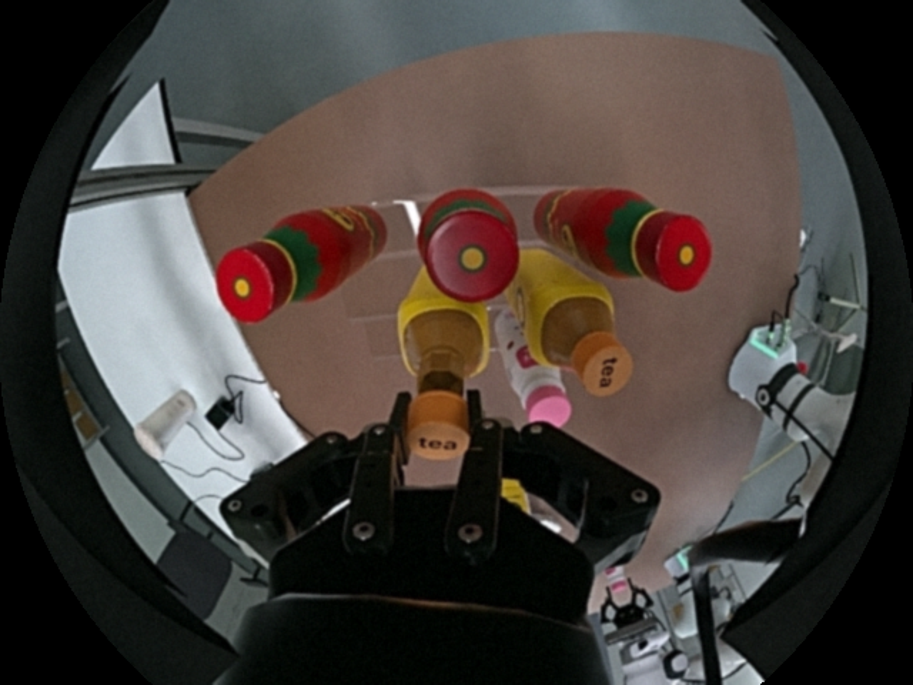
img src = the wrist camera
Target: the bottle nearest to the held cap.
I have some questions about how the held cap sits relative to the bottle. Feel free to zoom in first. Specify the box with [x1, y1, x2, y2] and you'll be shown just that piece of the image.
[380, 340, 530, 490]
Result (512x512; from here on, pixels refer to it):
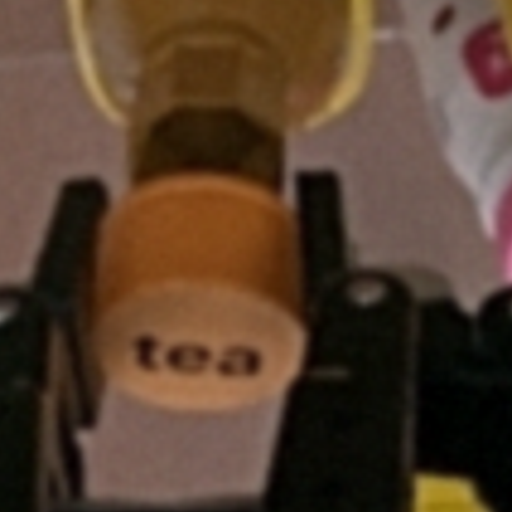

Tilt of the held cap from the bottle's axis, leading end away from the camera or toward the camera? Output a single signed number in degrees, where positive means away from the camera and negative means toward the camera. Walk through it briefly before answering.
If it were straight, the held cap would be seen about 38° from end-on
It's seen about 50° from end-on
Its back end leans 50 - 38 = 12° away from the camera, so its leading end points toward the camera
Final answer: -12

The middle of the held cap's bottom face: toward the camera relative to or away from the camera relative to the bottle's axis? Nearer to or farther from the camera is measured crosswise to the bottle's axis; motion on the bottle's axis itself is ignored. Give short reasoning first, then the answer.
Leading end at (202, 240), bottle at (205, 165)
Gap along the axis ≈ 7.3 mm
Pushed straight on, it lands at (204, 211)
Its miss has a component of 45.9 px away from the camera
Scale that way ≈ 5.31 px/mm
Offset = 45.9 / 5.31 = 8.6 mm
Final answer: Away
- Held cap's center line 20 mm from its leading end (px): (199, 349)
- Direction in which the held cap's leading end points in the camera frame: [-0.02, -0.61, 0.80]
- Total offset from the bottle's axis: 8.7 mm
